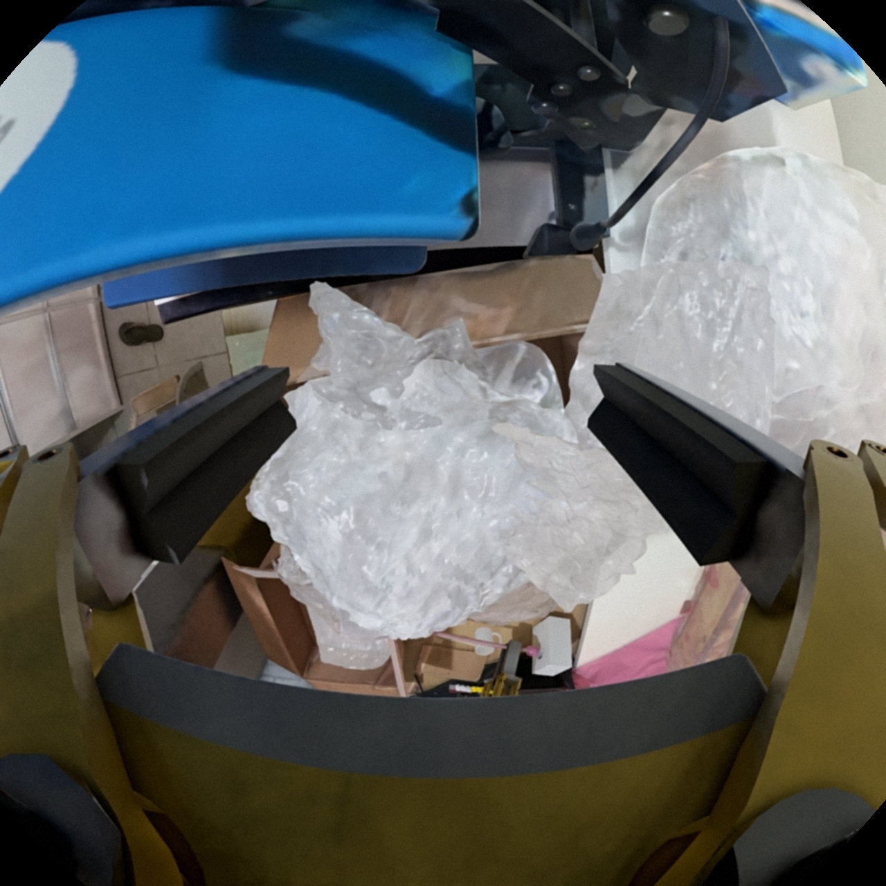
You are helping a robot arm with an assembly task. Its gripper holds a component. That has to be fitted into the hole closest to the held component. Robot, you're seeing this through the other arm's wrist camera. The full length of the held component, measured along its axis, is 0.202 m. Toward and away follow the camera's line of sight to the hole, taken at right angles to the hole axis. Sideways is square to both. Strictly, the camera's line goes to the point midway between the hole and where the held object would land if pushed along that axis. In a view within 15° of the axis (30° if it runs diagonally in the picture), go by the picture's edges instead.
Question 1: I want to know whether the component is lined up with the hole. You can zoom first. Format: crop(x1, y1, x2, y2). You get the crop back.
crop(490, 610, 590, 710)
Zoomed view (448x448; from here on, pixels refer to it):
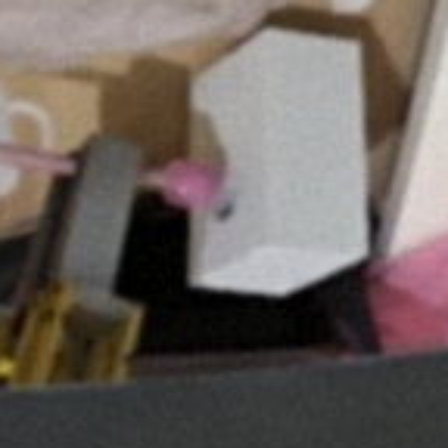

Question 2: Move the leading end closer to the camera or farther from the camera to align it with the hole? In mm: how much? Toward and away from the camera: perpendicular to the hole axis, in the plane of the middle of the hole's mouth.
Unclear from this view: somewhere between 5 mm closer and 7 mm farther. I'd look again from closer, or from another side.

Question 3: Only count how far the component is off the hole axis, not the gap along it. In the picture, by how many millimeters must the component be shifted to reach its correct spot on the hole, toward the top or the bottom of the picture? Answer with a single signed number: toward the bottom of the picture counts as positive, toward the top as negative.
+3 mm
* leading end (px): (216, 188)
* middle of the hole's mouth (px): (224, 196)
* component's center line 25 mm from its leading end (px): (160, 180)
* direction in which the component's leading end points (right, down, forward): [0.94, 0.31, 0.12]
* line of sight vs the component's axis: 62 degrees
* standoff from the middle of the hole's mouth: 4 mm
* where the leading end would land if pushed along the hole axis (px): (224, 189)
